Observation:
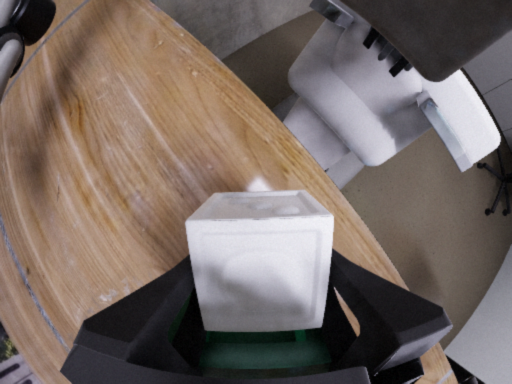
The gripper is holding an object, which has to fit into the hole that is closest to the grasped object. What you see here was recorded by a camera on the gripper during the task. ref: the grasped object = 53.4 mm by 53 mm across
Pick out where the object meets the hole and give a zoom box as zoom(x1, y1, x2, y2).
zoom(110, 104, 390, 384)
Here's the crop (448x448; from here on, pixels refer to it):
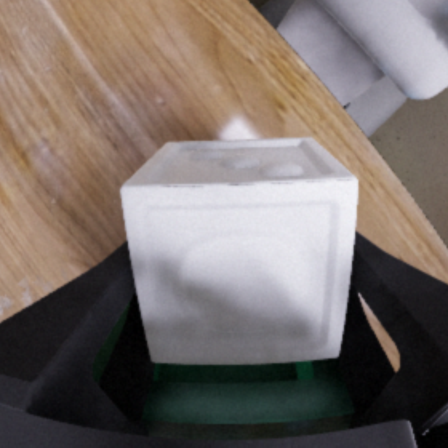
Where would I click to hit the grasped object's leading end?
[244, 310]
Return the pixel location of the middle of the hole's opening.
[222, 317]
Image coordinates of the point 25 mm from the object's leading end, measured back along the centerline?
[242, 246]
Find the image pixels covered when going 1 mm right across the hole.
2.9
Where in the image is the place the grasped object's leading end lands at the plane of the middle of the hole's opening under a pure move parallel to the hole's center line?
[244, 317]
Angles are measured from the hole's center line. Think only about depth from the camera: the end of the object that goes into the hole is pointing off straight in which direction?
Toward the camera
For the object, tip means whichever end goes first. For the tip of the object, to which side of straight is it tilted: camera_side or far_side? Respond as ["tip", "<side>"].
["tip", "camera_side"]
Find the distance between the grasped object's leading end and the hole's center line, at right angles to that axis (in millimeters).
8
